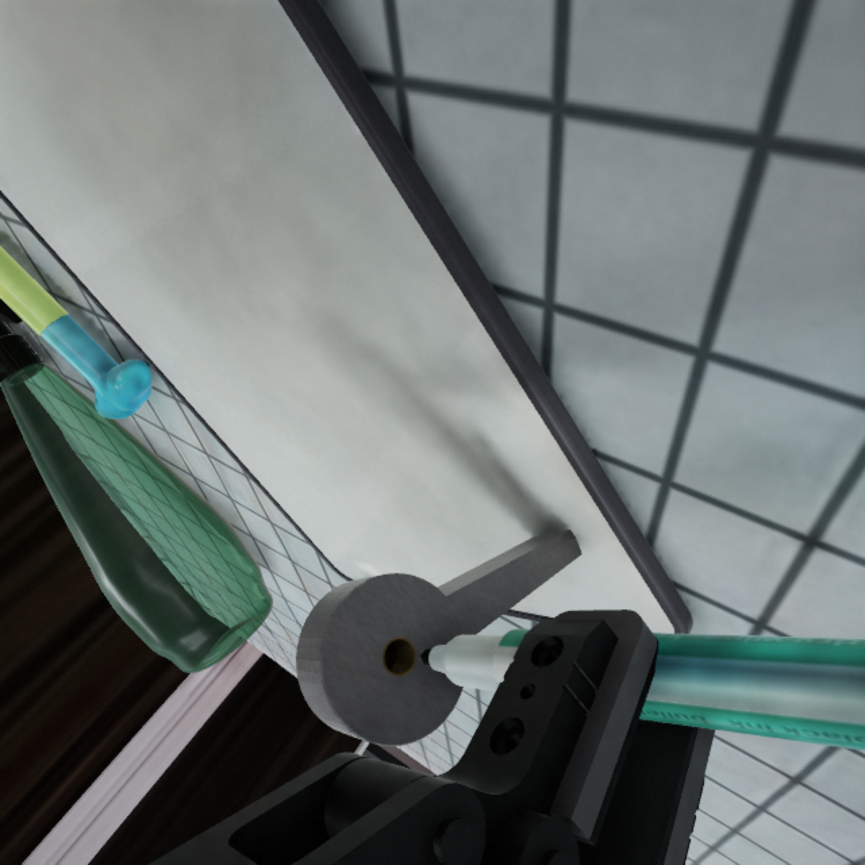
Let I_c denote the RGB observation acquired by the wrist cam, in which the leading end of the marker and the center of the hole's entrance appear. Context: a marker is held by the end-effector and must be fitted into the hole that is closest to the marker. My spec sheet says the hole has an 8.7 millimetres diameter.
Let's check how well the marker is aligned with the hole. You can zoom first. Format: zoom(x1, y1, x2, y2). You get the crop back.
zoom(340, 600, 480, 740)
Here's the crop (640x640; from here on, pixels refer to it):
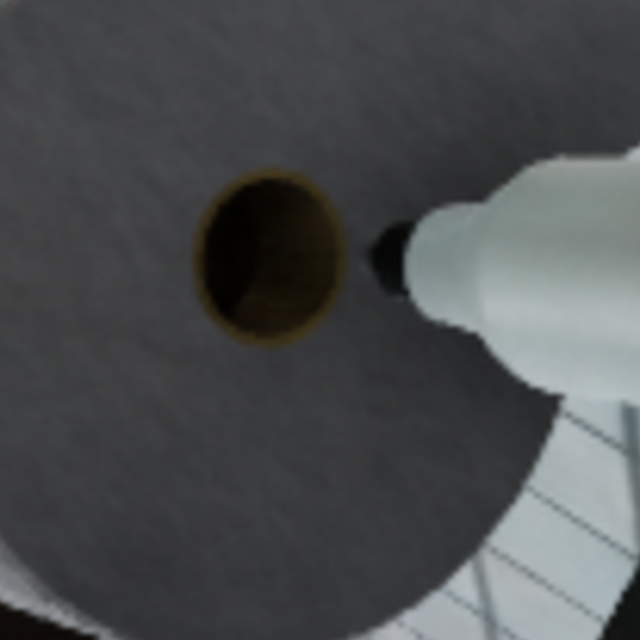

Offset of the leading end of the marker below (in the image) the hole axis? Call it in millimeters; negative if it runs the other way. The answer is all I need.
-0.4

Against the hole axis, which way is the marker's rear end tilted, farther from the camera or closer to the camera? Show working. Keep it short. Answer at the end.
Leading end at [371, 257]
20 mm back along its center line: [607, 277]
If it were straight, that would be at [549, 269]
The difference has a component of 61.0 px farther from the camera
At about 16.45 px/mm, that's 61.0 / 16.45 = 3.7 mm
Its rear end leans asin(3.7 / 20) = 11° that way, so its leading end points closer to the camera
=> Farther

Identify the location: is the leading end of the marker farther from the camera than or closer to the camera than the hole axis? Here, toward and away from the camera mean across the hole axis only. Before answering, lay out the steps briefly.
Leading end at [371, 257], hole at [270, 257]
Gap along the axis ≈ 1.8 mm
Pushed straight in, it lands at [357, 256]
Its miss has a component of 85.9 px farther from the camera
Scale that way ≈ 15.56 px/mm
Offset = 85.9 / 15.56 = 5.5 mm
=> Farther
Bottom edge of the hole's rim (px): [264, 337]
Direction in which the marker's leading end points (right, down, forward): [-0.63, 0.21, 0.75]
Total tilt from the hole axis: 11°
